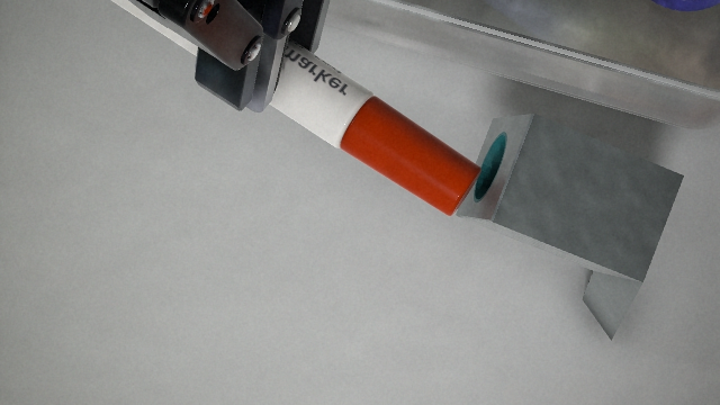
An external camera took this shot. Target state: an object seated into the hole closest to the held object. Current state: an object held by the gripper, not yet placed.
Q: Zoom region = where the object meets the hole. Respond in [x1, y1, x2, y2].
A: [250, 0, 590, 340]
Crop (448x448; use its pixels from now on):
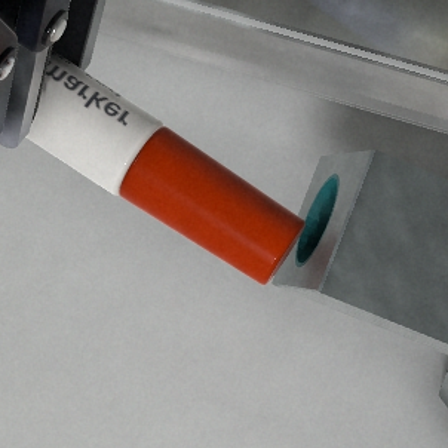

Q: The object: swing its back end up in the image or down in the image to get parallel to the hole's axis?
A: Down

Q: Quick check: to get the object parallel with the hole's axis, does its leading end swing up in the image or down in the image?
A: Up

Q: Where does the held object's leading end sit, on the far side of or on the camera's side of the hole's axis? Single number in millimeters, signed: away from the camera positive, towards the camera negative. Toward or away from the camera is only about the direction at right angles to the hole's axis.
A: -9

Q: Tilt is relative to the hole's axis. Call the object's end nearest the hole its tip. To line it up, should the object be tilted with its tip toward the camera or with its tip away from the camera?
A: Tilt it 16.6° with its tip away from the camera.

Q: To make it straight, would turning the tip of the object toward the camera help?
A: No
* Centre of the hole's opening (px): (316, 220)
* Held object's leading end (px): (286, 254)
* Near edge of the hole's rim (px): (327, 224)
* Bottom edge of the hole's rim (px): (299, 263)
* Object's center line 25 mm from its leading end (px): (181, 186)
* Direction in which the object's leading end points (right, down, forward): [0.83, 0.55, -0.12]
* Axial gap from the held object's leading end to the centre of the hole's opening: 5 mm
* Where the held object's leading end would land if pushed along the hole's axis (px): (310, 264)
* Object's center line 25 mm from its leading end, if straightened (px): (171, 208)
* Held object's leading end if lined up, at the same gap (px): (293, 210)
